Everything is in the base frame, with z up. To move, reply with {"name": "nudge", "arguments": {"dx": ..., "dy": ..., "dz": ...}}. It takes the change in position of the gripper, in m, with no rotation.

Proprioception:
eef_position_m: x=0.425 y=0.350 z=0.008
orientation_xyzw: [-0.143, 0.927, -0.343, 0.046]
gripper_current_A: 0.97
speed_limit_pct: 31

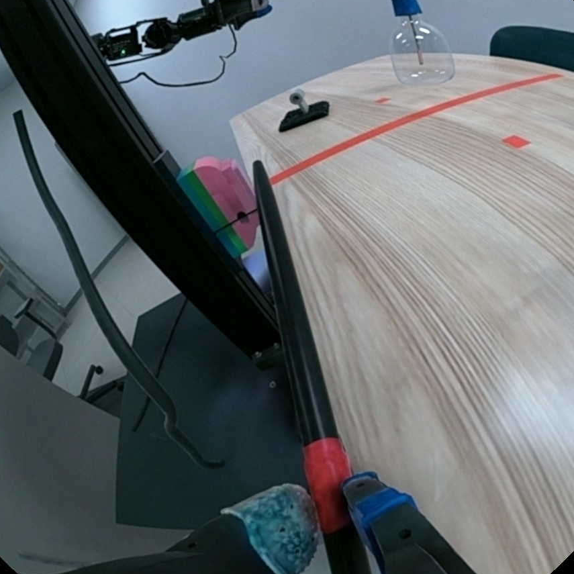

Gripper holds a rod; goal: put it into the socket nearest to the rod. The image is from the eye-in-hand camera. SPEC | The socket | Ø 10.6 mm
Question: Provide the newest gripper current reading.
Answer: 0.97 A

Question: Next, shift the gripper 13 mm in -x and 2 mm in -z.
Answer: {"name": "nudge", "arguments": {"dx": -0.013, "dy": 0.000, "dz": -0.002}}
